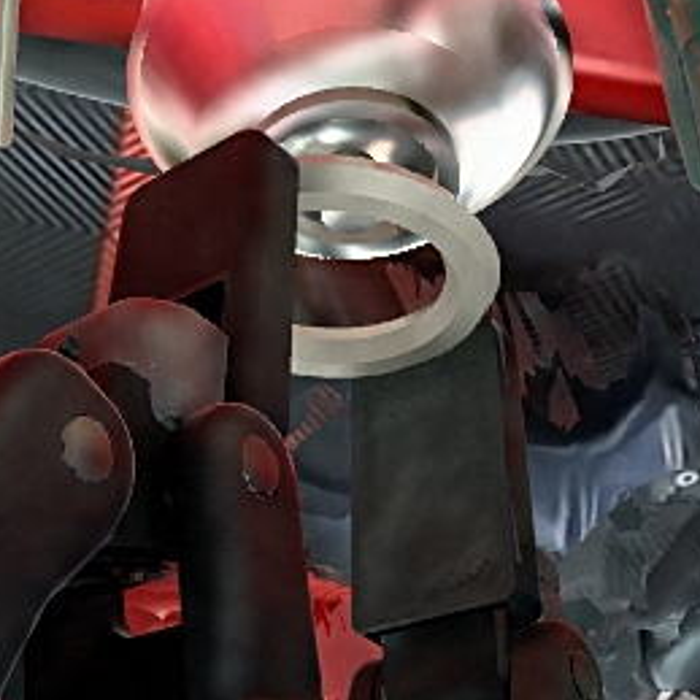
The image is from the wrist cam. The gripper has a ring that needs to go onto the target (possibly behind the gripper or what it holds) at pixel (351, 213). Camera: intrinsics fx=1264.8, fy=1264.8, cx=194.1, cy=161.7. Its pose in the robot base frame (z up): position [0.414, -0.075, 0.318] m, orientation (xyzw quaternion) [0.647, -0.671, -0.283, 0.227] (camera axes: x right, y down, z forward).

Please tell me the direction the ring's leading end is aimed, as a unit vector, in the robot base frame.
[0.11, -0.05, -0.99]
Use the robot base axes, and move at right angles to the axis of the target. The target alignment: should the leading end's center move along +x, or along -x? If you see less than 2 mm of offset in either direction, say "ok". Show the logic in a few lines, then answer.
Move right ≈ 3.1 mm, along [0.04, -1.00, 0.00]
Move to the far side ≈ 5.6 mm, along [-1.00, -0.04, 0.00]
x: 3.1 × 0.04 + 5.6 × -1.0 = -5.5 mm
So: -x
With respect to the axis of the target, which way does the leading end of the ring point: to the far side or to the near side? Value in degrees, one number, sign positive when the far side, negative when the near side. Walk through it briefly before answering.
If it were straight, the ring would be seen about 47° from end-on
It's seen about 53° from end-on
Its tail end leans 53 - 47 = 6° to the far side, so its leading end points to the near side
So: -6
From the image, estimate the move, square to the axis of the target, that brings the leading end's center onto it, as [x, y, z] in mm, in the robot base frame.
[-5.5, -3.4, 0.0]
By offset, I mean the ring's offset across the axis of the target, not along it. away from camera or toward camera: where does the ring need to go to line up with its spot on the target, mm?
away from camera, 5.6 mm
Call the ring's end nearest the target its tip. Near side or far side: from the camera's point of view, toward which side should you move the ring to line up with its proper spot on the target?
Far side
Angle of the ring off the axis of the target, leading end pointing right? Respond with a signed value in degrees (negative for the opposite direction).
3
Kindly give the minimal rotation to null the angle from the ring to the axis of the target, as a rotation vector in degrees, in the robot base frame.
[3, 6, 0]
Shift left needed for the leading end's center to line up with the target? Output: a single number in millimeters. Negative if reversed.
-3.1
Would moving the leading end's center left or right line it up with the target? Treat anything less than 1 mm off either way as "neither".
Right
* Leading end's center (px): (328, 256)
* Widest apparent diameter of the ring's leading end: 324 px
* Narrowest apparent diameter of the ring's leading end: 195 px
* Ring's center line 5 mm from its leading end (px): (326, 289)
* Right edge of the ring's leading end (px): (492, 259)
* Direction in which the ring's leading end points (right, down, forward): [0.10, -0.75, 0.65]
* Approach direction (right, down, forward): [0.06, -0.67, 0.74]
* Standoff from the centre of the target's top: 13.2 mm
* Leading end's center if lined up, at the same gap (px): (354, 286)
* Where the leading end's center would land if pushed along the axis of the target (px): (326, 183)
